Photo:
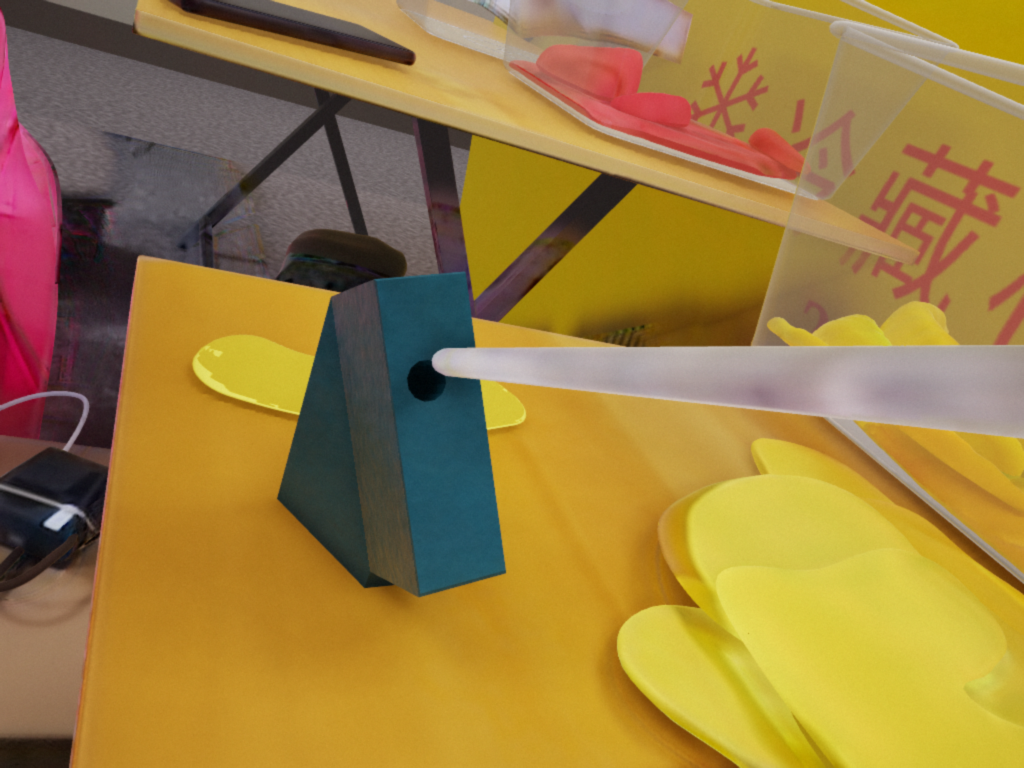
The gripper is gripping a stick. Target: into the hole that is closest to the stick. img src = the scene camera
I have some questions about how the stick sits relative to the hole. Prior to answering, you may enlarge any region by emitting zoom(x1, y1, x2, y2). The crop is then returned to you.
zoom(380, 280, 530, 430)
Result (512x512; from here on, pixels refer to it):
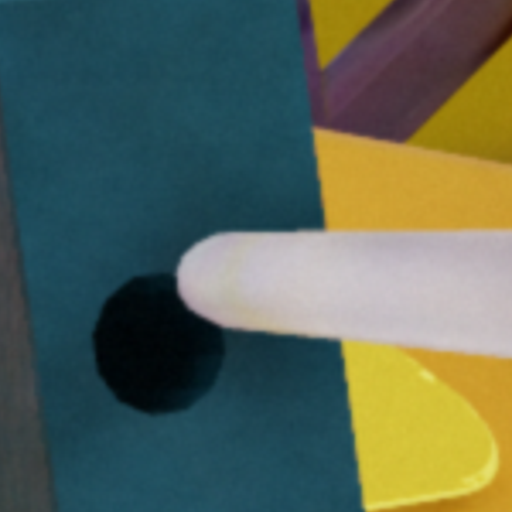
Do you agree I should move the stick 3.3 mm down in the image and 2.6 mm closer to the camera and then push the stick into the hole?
Not yet. Tilt the stick's rear end 4° up in the image, pivoting on its leading end. Then make that move, and slide it straight in.
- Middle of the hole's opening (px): (159,344)
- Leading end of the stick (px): (203,278)
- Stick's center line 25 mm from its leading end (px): (440,290)
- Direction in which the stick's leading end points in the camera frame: [-0.51, -0.04, 0.86]
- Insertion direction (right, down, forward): [-0.47, 0.02, 0.88]
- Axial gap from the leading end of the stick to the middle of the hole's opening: 0.5 mm
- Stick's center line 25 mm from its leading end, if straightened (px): (420,252)
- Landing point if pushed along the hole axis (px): (199,278)
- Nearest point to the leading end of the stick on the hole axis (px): (163,343)
